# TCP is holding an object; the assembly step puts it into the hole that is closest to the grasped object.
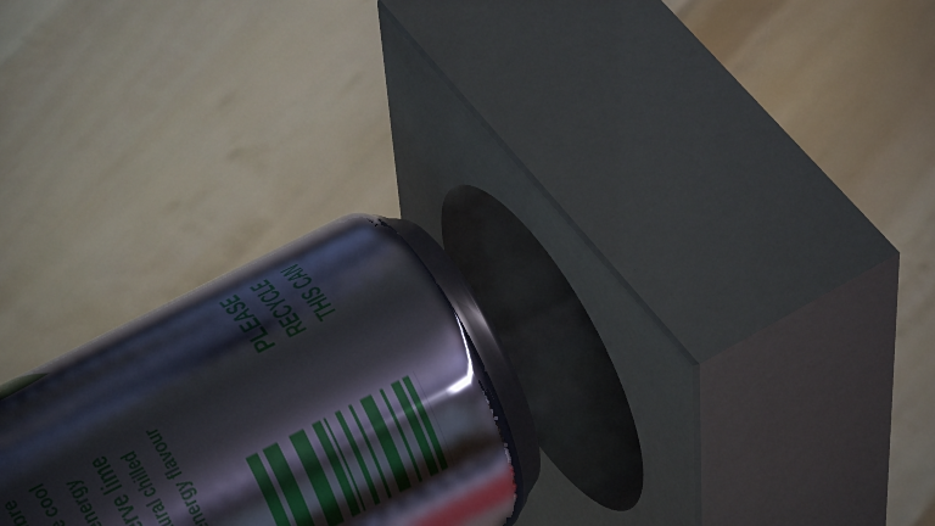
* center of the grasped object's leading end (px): [466, 351]
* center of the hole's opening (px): [539, 348]
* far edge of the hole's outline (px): [492, 373]
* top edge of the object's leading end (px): [397, 216]
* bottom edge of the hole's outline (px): [628, 510]
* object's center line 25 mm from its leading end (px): [319, 426]
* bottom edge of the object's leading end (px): [536, 488]
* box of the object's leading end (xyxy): [390, 214, 545, 488]
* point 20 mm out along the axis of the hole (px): [426, 410]
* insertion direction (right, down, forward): [0.84, -0.45, 0.30]
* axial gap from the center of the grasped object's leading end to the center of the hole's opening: 11 mm
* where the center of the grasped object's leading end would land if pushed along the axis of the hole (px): [525, 319]

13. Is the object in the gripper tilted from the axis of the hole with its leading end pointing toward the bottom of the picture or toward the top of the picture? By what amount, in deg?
1.6 degrees down

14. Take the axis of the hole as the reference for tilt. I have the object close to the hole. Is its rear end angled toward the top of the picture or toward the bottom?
Top

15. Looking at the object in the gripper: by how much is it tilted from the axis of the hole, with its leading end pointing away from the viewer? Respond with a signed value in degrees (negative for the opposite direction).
-2.2

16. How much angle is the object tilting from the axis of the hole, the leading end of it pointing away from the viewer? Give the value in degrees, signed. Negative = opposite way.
-2.2

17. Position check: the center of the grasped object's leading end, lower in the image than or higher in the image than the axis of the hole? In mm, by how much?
5 mm higher

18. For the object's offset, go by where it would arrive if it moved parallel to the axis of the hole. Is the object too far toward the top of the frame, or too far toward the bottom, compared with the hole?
Too far toward the top
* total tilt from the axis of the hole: 2.7 degrees
